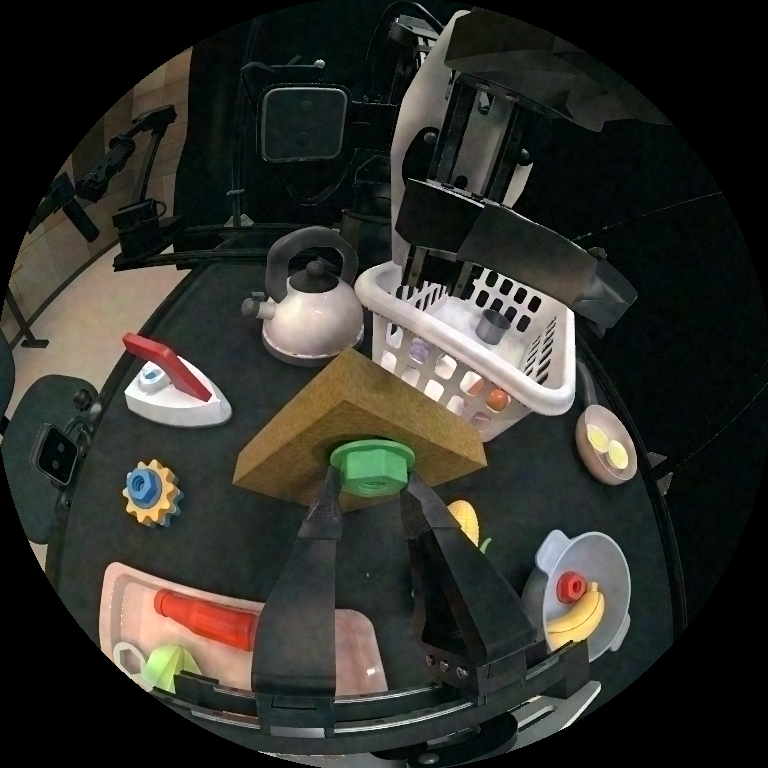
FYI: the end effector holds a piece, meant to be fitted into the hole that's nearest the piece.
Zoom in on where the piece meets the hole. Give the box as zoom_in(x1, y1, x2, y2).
zoom_in(250, 340, 440, 530)
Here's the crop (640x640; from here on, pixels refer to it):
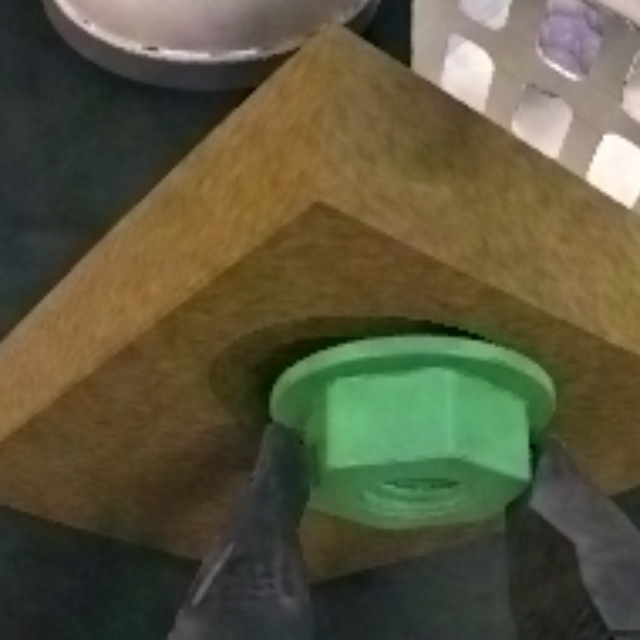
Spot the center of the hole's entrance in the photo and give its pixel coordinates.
(368, 393)
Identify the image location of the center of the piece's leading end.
(412, 401)
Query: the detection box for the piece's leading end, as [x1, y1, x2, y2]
[271, 333, 553, 453]
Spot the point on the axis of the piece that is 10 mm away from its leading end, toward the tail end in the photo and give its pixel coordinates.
(415, 477)
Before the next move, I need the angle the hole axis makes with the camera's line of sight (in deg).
65°
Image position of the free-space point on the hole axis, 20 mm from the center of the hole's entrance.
(366, 551)
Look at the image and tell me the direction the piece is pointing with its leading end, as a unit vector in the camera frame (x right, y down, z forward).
[-0.05, -0.75, 0.66]
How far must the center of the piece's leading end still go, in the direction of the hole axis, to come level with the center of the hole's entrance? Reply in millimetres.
1 mm
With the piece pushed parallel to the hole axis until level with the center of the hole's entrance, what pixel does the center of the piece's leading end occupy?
(412, 396)
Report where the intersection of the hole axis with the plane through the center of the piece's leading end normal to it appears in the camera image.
(368, 399)
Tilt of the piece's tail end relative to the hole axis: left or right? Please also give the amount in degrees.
right, 1°
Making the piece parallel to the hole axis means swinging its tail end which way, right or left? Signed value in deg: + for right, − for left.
-1
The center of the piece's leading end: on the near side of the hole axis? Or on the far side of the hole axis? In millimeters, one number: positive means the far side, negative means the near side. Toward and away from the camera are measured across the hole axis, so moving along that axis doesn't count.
1
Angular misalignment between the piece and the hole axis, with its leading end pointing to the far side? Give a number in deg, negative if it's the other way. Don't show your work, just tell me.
1
